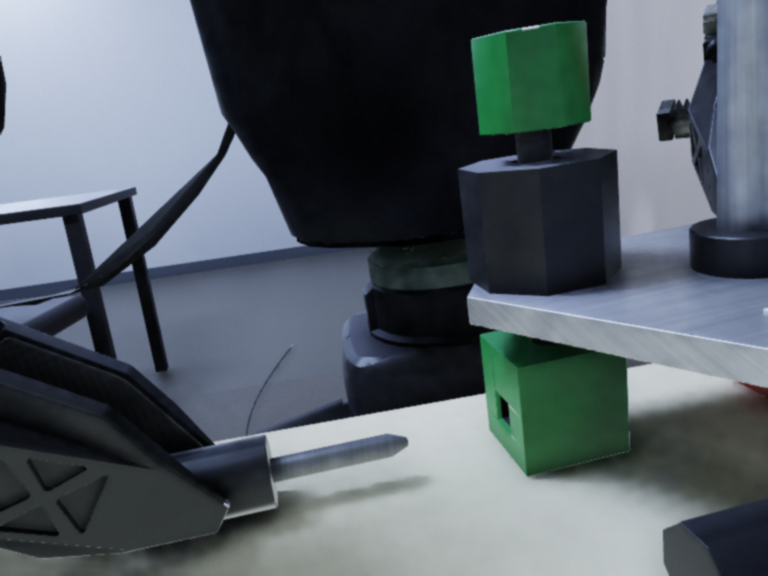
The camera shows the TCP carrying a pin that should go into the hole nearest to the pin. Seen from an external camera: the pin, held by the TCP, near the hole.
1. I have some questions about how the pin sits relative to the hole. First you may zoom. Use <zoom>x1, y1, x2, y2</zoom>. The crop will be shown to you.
<zoom>250, 216, 610, 576</zoom>
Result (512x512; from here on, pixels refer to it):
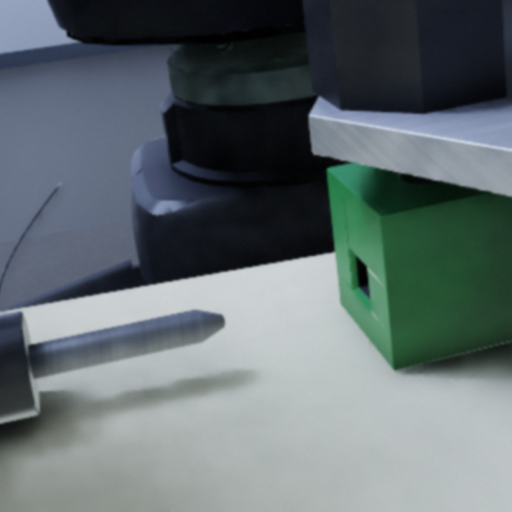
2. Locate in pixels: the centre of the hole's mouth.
(361, 279)
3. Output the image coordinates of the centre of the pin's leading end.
(224, 320)
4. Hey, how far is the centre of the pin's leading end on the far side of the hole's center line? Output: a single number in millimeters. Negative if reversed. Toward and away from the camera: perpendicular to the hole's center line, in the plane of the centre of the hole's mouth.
-0.1
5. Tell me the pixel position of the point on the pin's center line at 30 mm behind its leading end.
(26, 363)
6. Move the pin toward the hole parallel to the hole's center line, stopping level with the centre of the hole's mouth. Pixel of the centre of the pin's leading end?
(364, 288)
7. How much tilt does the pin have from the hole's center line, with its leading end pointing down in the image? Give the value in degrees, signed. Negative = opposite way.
1
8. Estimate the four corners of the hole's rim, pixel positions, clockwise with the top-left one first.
(352, 253), (366, 268), (370, 306), (356, 289)
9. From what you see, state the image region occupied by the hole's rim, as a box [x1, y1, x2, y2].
[352, 253, 370, 306]
